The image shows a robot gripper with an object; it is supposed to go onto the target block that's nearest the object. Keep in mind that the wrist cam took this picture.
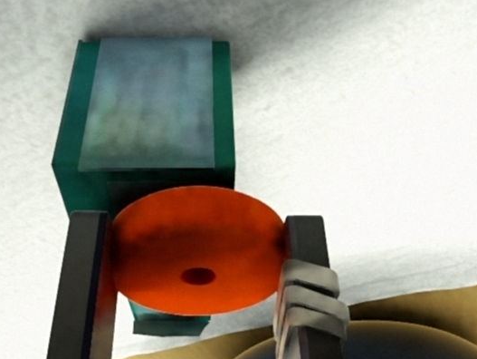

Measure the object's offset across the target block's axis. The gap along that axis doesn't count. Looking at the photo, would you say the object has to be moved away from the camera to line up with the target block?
No
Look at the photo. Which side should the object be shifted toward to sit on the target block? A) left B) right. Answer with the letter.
A
